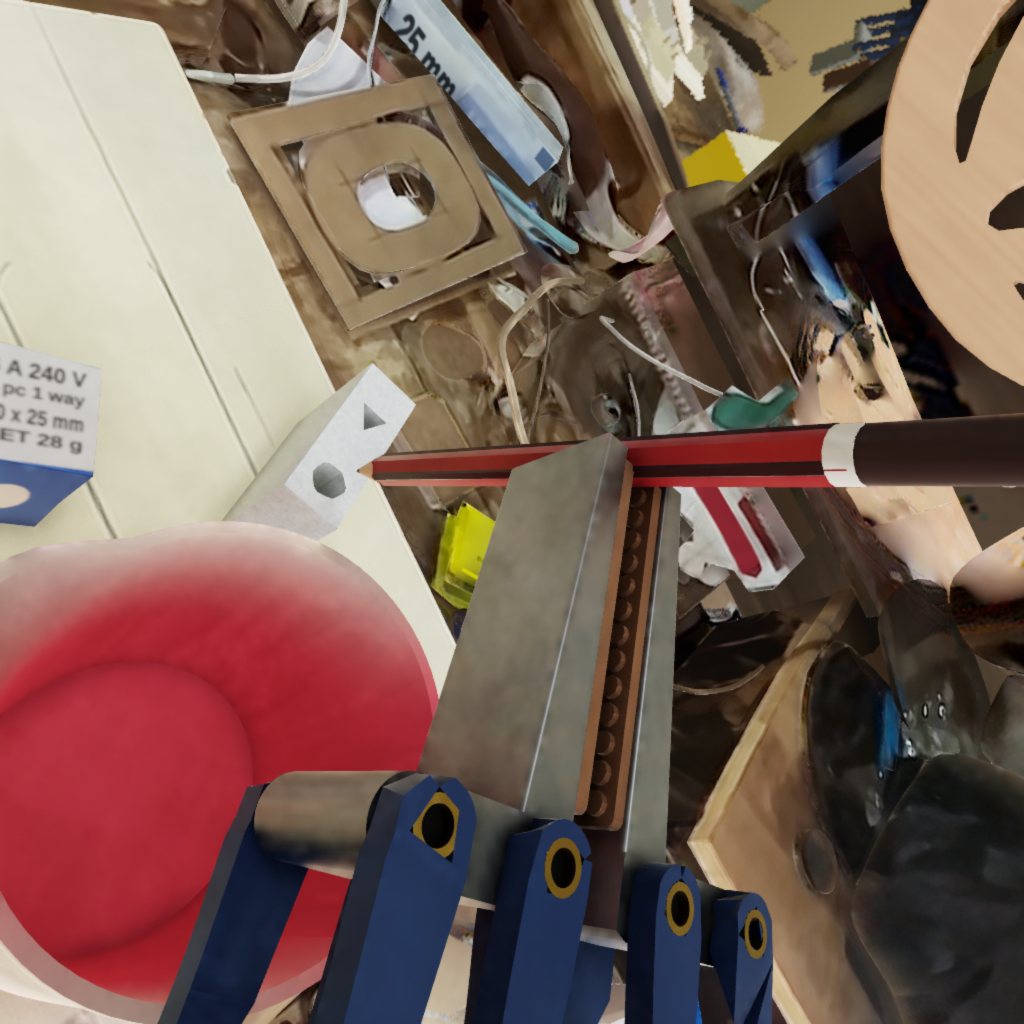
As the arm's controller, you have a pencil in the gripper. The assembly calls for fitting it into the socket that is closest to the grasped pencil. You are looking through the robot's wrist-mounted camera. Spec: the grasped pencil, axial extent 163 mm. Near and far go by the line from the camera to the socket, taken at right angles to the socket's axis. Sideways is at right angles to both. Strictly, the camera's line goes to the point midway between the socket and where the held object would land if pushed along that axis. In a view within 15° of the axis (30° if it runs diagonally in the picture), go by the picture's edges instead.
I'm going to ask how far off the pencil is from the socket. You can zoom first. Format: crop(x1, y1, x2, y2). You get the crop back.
crop(280, 390, 430, 540)
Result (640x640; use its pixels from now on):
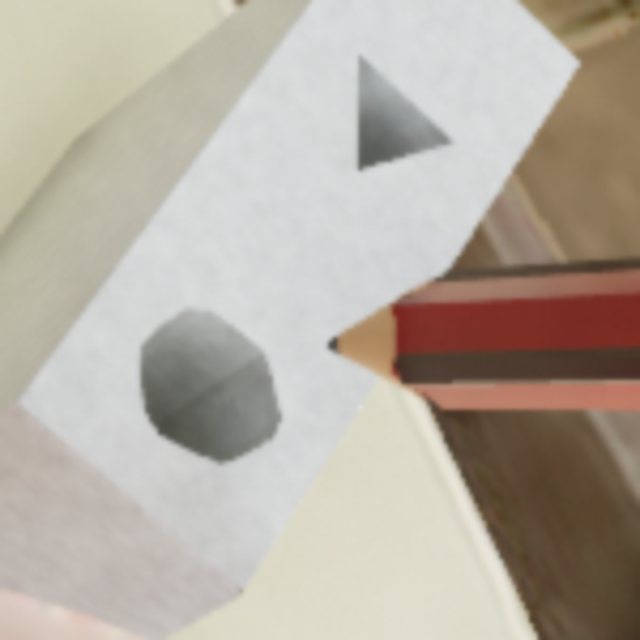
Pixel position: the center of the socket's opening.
(209, 386)
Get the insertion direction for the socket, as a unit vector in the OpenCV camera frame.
[-0.67, 0.31, 0.68]
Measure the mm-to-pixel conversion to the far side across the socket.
12.2
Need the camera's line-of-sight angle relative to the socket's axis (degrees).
37
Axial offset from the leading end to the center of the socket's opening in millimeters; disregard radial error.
17 mm
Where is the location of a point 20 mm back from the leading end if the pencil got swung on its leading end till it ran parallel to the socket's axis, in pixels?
(513, 227)
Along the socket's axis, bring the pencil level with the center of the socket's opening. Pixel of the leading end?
(190, 435)
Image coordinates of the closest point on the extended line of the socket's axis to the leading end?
(349, 295)
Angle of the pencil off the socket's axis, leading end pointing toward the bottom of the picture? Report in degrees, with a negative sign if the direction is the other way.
-13
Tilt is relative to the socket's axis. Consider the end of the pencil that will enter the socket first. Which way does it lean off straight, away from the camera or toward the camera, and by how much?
Away from the camera, 16°
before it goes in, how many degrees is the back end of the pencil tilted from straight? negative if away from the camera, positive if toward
+16°
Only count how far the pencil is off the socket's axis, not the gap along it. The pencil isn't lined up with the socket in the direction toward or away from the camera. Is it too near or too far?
Too near
